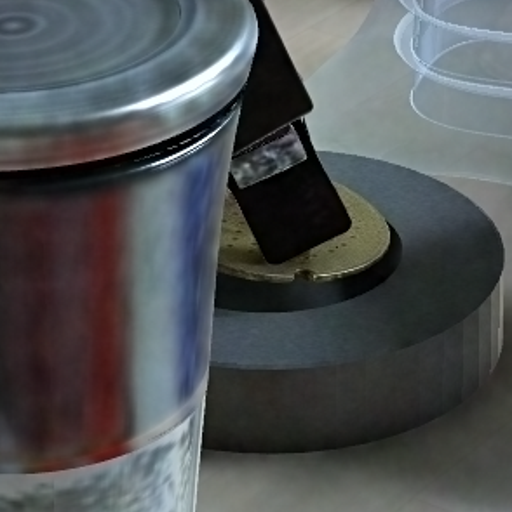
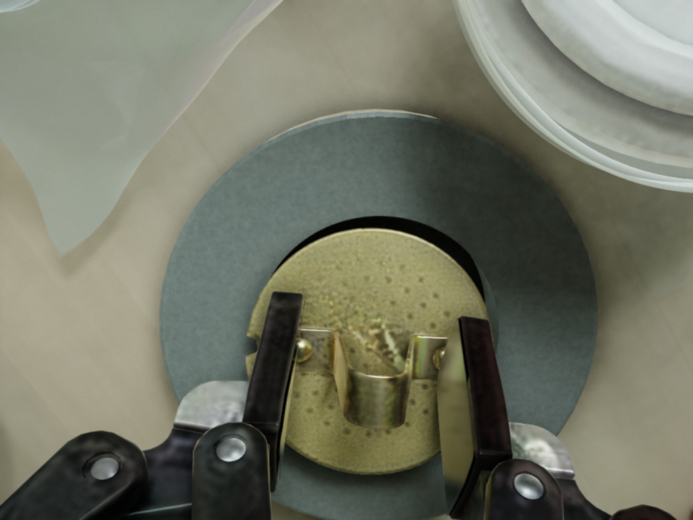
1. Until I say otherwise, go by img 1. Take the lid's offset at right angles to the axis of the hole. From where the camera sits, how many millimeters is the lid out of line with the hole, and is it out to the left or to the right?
2.2 mm, to the left
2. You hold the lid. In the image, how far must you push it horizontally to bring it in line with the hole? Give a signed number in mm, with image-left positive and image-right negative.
-2.2 mm
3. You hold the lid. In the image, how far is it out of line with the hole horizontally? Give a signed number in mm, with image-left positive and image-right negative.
+2.2 mm
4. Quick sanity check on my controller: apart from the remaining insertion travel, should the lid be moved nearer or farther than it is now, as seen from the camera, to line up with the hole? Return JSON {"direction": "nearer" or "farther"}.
{"direction": "nearer"}
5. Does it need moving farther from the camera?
No.
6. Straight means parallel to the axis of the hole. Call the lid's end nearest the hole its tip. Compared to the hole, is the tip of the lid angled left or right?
Left.
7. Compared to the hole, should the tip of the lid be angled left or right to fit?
Right.
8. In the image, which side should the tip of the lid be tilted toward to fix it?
Right
